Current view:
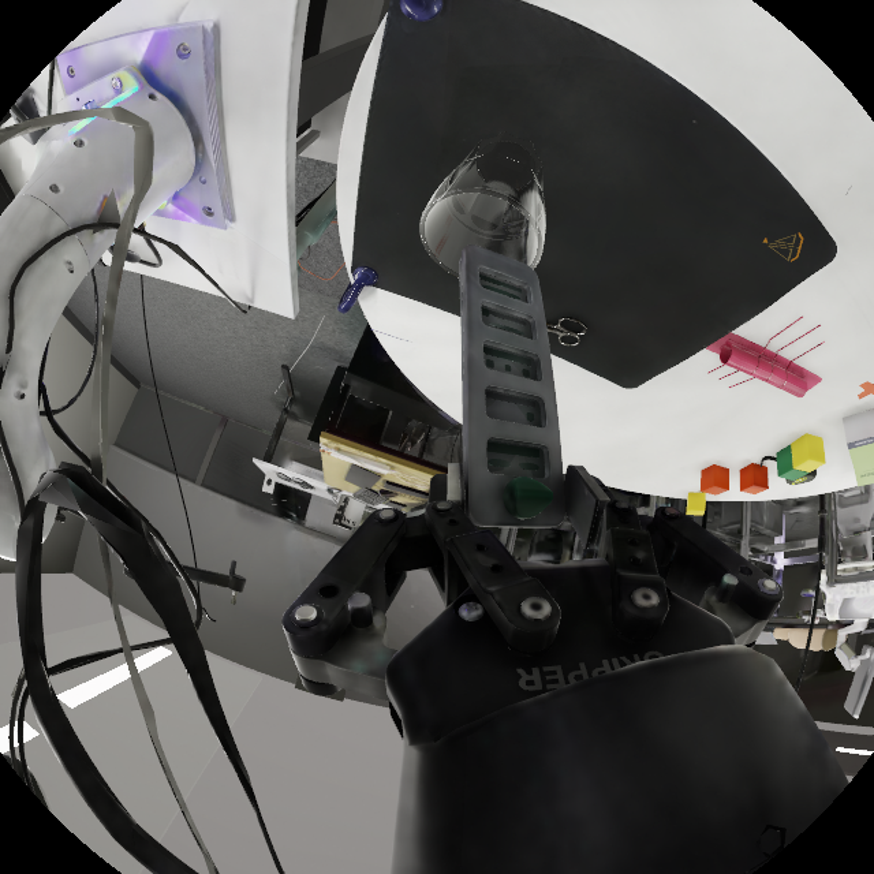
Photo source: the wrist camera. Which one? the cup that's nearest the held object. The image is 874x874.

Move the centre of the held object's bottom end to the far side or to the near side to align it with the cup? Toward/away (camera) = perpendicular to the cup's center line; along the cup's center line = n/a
far side
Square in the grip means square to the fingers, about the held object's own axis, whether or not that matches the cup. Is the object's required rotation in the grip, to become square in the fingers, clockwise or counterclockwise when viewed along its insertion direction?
Counterclockwise
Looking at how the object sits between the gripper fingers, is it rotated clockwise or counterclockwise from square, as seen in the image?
Clockwise
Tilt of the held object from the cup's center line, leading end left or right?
left
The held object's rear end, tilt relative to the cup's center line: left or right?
right
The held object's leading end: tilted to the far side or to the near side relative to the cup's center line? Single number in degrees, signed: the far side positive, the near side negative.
-1
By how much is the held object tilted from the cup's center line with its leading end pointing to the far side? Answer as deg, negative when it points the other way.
-1
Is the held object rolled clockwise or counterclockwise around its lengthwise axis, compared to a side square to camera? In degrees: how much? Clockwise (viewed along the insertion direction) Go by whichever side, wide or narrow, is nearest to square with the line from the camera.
36° clockwise
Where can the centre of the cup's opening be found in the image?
(479, 241)
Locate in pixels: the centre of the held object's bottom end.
(500, 256)
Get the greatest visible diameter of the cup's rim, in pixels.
116
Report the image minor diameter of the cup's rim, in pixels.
85
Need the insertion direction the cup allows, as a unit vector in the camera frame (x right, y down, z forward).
[0.25, -0.91, 0.34]
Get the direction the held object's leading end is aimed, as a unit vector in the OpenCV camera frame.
[0.01, -0.95, 0.31]
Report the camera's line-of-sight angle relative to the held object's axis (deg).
44
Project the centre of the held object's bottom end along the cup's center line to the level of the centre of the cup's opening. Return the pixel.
(504, 242)
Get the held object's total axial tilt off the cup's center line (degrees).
14
